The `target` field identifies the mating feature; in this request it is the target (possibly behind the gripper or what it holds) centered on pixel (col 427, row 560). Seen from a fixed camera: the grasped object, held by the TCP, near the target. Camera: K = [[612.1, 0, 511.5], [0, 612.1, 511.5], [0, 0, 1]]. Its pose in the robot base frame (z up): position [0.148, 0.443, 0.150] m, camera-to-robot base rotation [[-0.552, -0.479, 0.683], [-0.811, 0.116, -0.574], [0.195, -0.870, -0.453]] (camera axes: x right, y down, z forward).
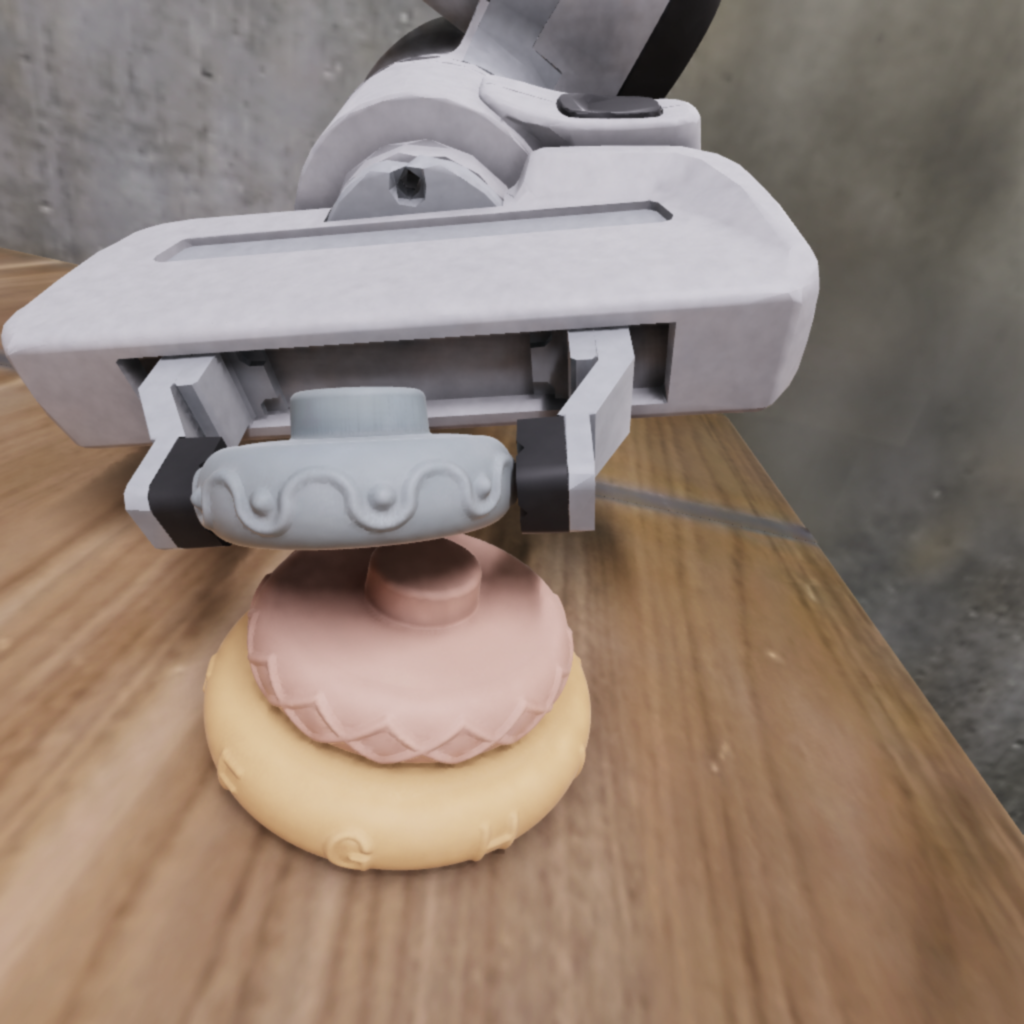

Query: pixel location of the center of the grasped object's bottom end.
(368,526)
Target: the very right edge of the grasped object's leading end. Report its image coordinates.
(504,517)
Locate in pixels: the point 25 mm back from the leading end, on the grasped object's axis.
(359,401)
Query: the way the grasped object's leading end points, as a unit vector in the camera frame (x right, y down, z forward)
[0.04, 0.99, 0.13]
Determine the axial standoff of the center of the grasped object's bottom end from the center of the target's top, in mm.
13 mm
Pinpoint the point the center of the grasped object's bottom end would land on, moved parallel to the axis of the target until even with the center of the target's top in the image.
(363,579)
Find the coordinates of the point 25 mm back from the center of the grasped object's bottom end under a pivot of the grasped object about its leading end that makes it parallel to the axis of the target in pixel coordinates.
(381,409)
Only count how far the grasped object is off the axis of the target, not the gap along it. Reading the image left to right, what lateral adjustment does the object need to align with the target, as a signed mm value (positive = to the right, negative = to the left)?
+13 mm
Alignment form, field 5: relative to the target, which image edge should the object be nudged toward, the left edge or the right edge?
Right edge
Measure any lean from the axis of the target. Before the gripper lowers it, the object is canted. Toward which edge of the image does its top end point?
Left
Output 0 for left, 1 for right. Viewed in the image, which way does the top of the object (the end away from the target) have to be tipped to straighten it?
1
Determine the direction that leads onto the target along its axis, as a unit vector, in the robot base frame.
[0.00, 0.00, -1.00]
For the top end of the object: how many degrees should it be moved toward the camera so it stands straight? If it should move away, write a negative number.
+22°
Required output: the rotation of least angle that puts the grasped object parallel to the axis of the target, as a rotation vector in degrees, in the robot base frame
[0, -24, 0]
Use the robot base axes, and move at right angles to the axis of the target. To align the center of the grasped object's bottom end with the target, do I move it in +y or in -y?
-y
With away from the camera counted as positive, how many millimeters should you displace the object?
10 mm
